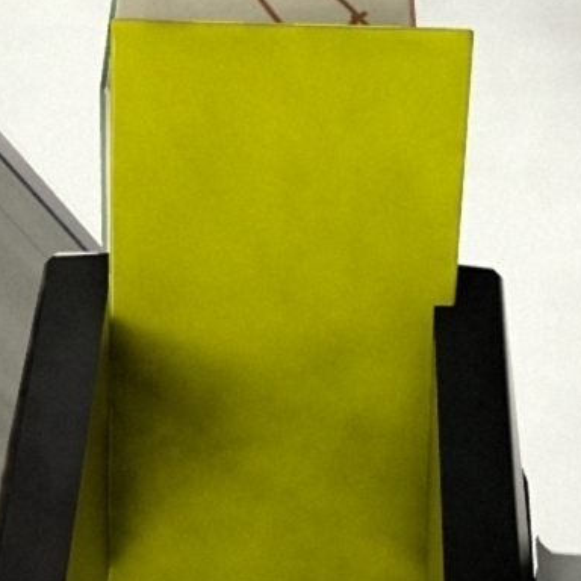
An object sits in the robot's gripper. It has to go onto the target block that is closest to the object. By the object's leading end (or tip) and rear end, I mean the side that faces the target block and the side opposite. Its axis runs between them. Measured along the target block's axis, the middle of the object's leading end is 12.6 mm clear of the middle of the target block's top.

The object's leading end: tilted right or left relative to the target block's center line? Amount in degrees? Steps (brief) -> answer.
Leading end at (283, 288)
20 mm back along its center line: (277, 456)
If it were straight, that would be at (280, 479)
The difference has a component of 3.7 px left
At about 11.82 px/mm, that's 3.7 / 11.82 = 0.3 mm
Its rear end leans asin(0.3 / 20) = 1° that way, so its leading end points right
Answer: 1° right
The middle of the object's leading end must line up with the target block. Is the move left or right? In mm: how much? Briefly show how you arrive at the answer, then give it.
Leading end at (283, 288), target block at (252, 199)
Gap along the axis ≈ 12.6 mm
Pushed straight on, it lands at (284, 186)
Its miss has a component of 32.4 px right
Scale that way ≈ 9.93 px/mm
Offset = 32.4 / 9.93 = 3.3 mm
Answer: 3.3 mm left
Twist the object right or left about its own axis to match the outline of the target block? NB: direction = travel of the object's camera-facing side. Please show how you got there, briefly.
Across its leading end, its midline runs from (124, 283) to (441, 293)
Matched to the target block, that would run from (124, 276) to (440, 300)
So it's rolled about 3° left
Answer: right
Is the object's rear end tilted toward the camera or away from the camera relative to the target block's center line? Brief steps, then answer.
If it were straight, the object would be seen about 54° from end-on
It's seen about 44° from end-on
Its rear end leans 54 - 44 = 10° toward the camera, so its leading end points away from the camera
Answer: toward
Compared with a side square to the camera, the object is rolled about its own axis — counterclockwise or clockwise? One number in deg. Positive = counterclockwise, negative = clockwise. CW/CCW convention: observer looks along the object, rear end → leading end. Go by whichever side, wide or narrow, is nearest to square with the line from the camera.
0
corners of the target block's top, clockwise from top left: (96, 87), (426, 108), (385, 294), (99, 278)
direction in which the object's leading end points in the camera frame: [0.01, -0.61, 0.79]
